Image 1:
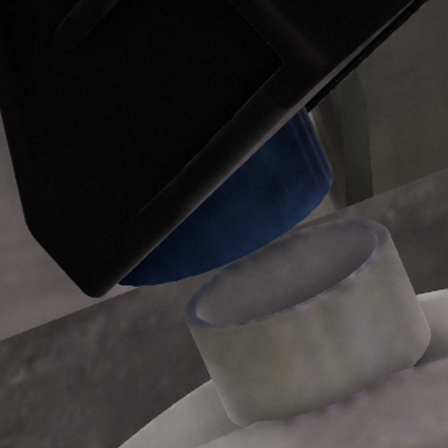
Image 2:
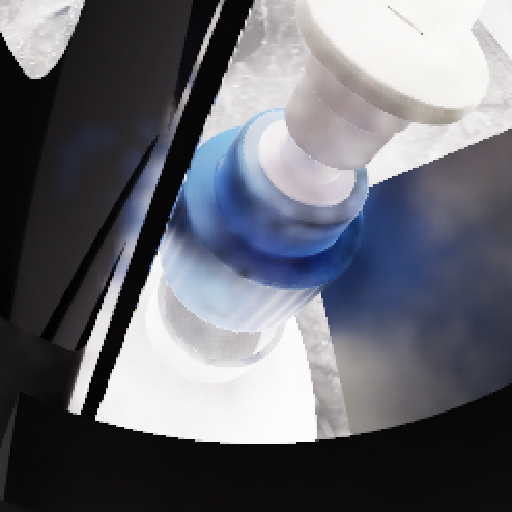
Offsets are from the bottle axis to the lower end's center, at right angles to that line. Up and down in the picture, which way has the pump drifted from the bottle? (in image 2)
Up

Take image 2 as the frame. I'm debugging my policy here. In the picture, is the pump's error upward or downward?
Upward

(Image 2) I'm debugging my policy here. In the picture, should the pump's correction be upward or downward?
Downward
